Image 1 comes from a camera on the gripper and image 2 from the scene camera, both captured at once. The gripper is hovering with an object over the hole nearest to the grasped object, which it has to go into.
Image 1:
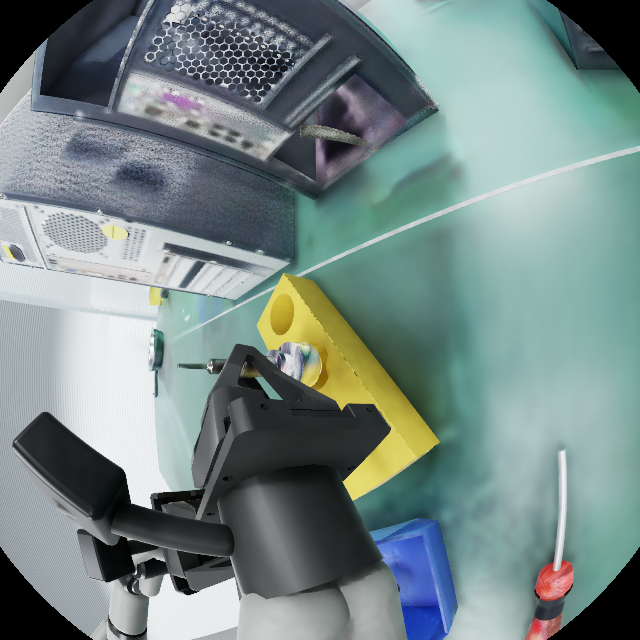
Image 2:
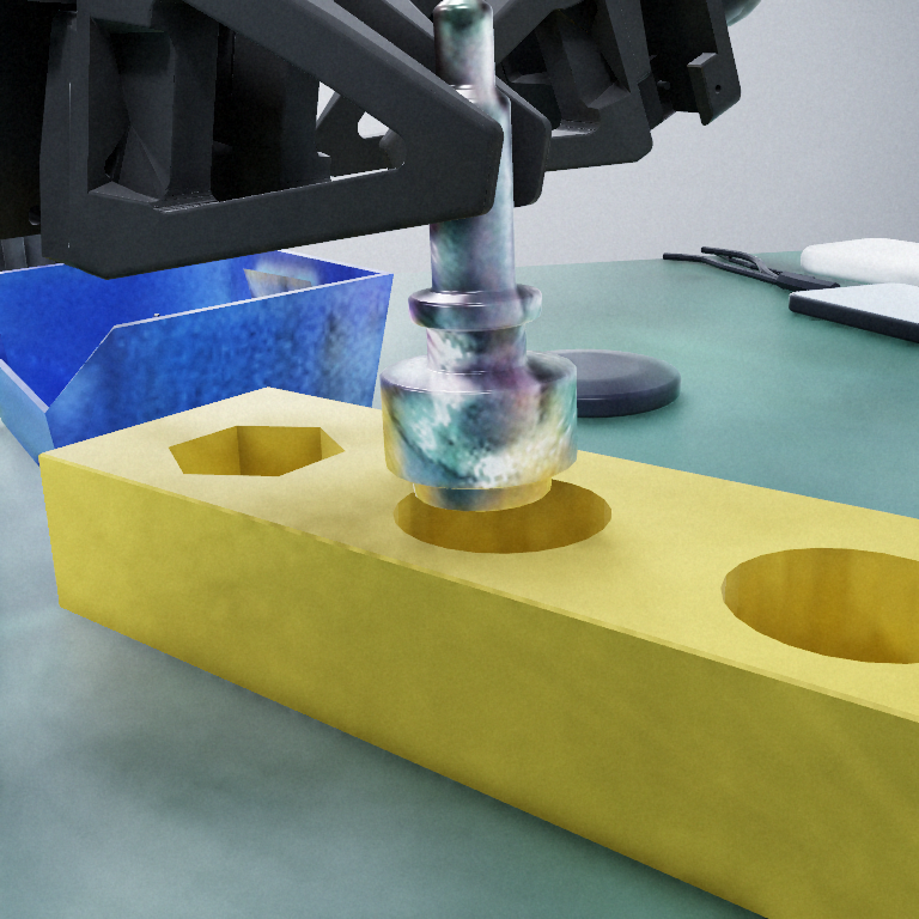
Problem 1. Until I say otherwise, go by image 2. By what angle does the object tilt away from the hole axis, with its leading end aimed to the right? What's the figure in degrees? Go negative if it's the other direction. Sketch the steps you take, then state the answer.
Leading end at [482, 489]
50 mm back along its center line: [471, 219]
If it were straight, that would be at [479, 220]
The difference has a component of 7.9 px to the left
At about 5.71 px/mm, that's 7.9 / 5.71 = 1.4 mm
Its tail end leans asin(1.4 / 50) = 2° that way, so its leading end points to the right
=> +2
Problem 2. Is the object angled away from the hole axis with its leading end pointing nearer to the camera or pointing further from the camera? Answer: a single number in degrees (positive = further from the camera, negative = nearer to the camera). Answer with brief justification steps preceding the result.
Leading end at [482, 489]
50 mm back along its center line: [471, 219]
If it were straight, that would be at [479, 220]
The difference has a component of 0.7 px further from the camera
At about 0.68 px/mm, that's 0.7 / 0.68 = 1.0 mm
Its tail end leans asin(1.0 / 50) = 1° that way, so its leading end points nearer to the camera
=> -1
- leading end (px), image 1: [310, 364]
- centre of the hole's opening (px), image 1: [312, 366]
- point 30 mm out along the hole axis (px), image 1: [282, 365]
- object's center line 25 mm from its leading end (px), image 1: [285, 365]
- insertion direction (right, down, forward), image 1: [0.74, 0.11, 0.67]
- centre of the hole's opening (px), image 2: [502, 510]
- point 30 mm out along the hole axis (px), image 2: [501, 357]
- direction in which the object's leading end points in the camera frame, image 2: [0.05, 0.95, 0.29]
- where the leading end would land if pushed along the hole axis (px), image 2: [483, 514]
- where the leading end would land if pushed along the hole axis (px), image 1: [315, 364]
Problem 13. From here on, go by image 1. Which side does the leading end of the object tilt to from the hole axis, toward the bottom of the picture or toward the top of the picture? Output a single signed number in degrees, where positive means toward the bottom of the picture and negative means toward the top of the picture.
-1
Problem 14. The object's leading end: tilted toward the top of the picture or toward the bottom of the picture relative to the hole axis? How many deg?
1° up
